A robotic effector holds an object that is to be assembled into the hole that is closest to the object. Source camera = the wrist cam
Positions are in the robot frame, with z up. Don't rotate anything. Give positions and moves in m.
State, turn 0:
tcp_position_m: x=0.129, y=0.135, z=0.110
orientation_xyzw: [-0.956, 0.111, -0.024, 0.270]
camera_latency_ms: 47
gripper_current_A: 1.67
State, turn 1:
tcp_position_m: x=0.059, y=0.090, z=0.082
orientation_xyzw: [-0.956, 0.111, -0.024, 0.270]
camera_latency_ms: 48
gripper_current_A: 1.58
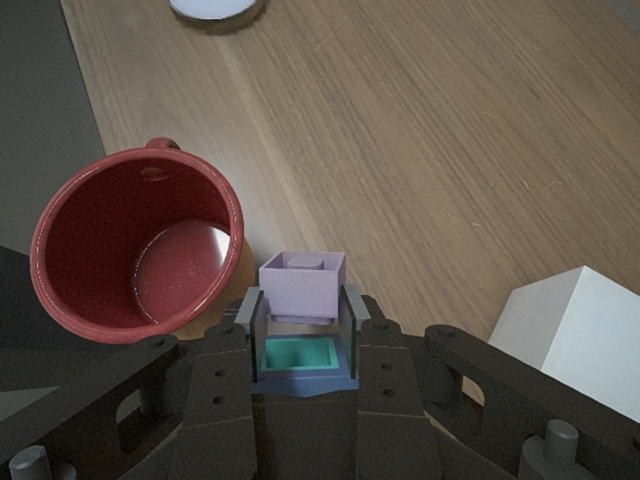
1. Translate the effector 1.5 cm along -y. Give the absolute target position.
x=0.059, y=0.075, z=0.082

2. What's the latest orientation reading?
[-0.956, 0.111, -0.024, 0.270]
